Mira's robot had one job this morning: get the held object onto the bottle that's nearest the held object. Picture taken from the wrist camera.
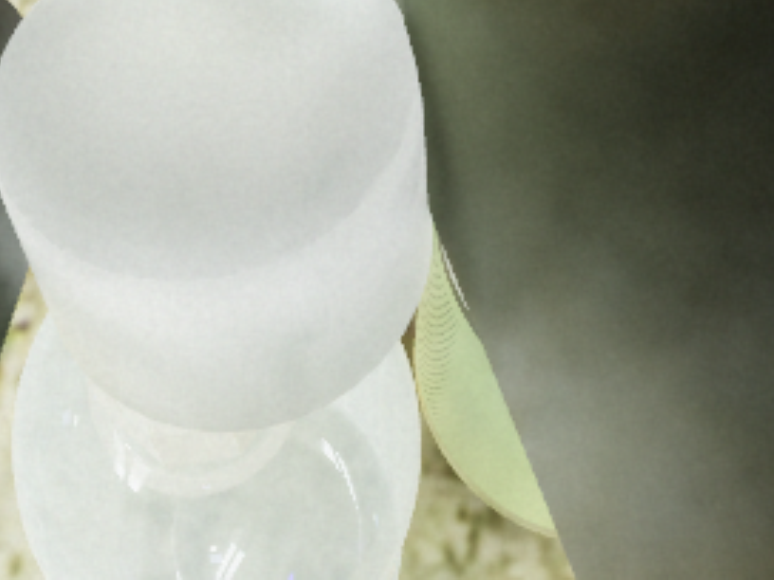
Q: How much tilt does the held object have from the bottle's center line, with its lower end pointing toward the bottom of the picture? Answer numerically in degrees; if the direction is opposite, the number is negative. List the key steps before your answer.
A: Lower end at x=236, y=225
10 mm back along its center line: x=217, y=147
If it were straight, that would be at x=225, y=171
The difference has a component of 25.4 px toward the top of the picture
At about 14.31 px/mm, that's 25.4 / 14.31 = 1.8 mm
Its top leans asin(1.8 / 10) = 10° that way, so its lower end points toward the bottom of the picture
So: +10

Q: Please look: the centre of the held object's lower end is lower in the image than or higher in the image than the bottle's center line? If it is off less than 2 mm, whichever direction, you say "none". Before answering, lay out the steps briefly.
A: Lower end at x=236, y=225, bottle at x=180, y=326
Gap along the axis ≈ 56.8 mm
Pushed straight on, it lands at x=274, y=409
Its miss has a component of 83.9 px toward the bottom of the picture
Scale that way ≈ 9.63 px/mm
Offset = 83.9 / 9.63 = 8.7 mm
So: Lower

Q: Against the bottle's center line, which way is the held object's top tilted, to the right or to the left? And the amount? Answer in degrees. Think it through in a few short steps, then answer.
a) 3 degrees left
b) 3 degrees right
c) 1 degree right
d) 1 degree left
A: Lower end at x=236, y=225
10 mm back along its center line: x=217, y=147
If it were straight, that would be at x=225, y=171
The difference has a component of 7.9 px to the left
At about 14.58 px/mm, that's 7.9 / 14.58 = 0.5 mm
Its top leans asin(0.5 / 10) = 3° that way, so its lower end points to the right
So: a

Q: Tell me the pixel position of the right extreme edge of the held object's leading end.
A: x=432, y=214

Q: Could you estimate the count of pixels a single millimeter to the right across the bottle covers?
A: 8.5
